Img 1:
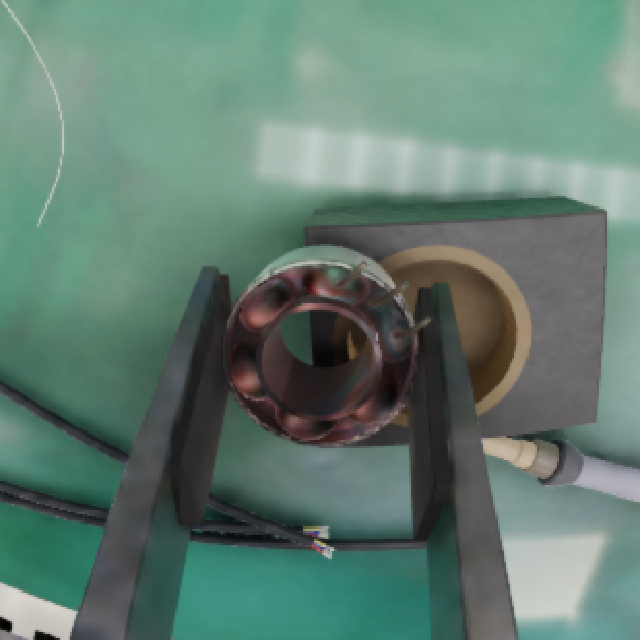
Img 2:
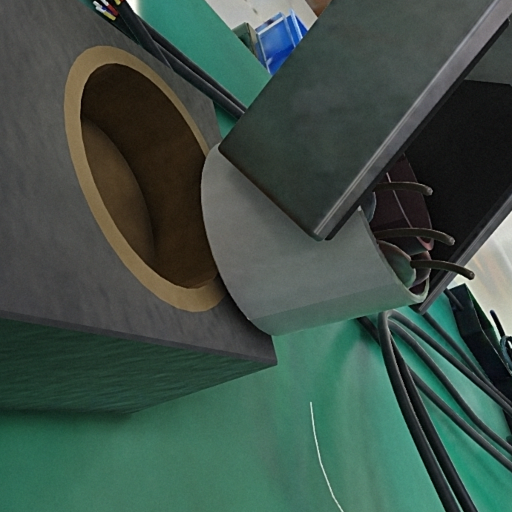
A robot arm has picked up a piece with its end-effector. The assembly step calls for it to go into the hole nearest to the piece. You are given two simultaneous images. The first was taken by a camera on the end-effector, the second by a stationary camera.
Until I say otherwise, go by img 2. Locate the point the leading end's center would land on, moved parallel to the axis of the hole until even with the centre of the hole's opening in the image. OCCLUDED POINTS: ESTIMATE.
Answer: (240, 239)

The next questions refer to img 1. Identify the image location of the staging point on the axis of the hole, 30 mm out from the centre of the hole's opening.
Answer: (449, 385)

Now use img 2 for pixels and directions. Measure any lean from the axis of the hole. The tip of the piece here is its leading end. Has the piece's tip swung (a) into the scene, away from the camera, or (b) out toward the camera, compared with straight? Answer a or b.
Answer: a

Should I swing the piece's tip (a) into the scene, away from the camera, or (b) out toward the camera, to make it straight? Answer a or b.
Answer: b

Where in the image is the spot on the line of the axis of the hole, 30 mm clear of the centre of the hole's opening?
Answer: (286, 106)

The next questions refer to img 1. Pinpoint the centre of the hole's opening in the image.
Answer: (433, 342)

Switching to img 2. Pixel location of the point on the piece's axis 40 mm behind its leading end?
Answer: (419, 179)

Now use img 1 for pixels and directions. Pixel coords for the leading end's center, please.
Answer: (324, 324)

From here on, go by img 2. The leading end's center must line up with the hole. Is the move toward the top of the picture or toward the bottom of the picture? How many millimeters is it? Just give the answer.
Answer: Up, 21.1 mm

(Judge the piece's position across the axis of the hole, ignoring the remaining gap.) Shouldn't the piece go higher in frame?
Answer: Yes

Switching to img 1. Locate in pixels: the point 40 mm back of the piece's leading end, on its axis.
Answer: (318, 368)

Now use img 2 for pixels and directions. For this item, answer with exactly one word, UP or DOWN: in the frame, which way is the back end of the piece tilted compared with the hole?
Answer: DOWN

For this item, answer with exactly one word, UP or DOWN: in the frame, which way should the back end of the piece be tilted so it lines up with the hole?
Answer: UP

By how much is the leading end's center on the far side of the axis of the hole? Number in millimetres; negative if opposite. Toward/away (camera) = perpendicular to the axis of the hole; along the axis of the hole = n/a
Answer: 23.8

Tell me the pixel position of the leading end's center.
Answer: (253, 233)

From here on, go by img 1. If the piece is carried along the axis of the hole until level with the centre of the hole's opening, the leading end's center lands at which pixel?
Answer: (325, 320)

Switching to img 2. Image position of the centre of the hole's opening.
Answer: (160, 168)

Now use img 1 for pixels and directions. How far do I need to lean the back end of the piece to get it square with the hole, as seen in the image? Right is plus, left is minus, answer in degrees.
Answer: -2°

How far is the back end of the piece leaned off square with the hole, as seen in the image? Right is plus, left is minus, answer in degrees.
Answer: 2°
